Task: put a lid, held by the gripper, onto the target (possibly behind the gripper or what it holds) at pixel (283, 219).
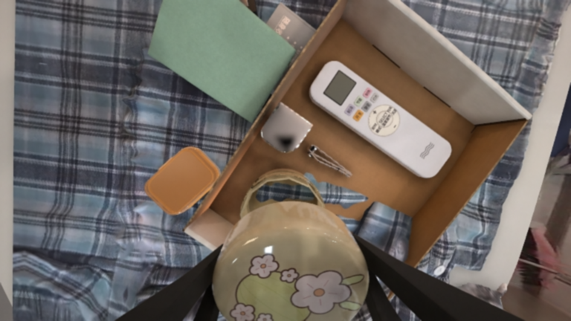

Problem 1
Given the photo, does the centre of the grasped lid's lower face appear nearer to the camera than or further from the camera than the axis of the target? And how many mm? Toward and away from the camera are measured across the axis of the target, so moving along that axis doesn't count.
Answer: 5 mm further
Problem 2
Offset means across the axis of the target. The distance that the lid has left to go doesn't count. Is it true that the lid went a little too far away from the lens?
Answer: Yes
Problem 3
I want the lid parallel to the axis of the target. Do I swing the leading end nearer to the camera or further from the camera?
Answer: Further
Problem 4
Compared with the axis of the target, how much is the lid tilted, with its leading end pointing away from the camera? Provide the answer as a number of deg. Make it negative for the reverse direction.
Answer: -12
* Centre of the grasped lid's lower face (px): (289, 260)
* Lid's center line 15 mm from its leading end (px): (291, 286)
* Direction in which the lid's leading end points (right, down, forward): [-0.03, -0.29, 0.96]
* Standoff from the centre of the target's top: 41 mm
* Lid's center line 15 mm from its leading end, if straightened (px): (291, 281)
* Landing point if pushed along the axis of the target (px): (287, 226)
